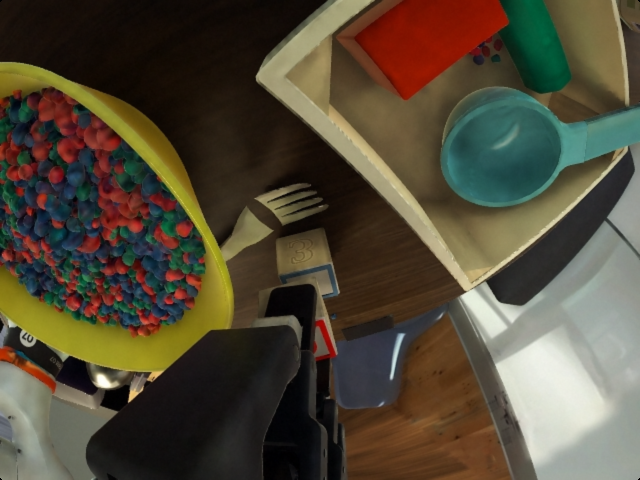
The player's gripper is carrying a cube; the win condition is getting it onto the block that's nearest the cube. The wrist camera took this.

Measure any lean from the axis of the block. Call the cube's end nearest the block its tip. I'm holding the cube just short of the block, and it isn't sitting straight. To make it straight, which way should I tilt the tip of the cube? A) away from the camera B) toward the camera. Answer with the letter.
B
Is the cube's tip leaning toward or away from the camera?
It's leaning away from the camera.
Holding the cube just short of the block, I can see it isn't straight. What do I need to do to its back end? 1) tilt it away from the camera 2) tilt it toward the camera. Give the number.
1
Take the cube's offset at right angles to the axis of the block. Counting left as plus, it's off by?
9.8 mm
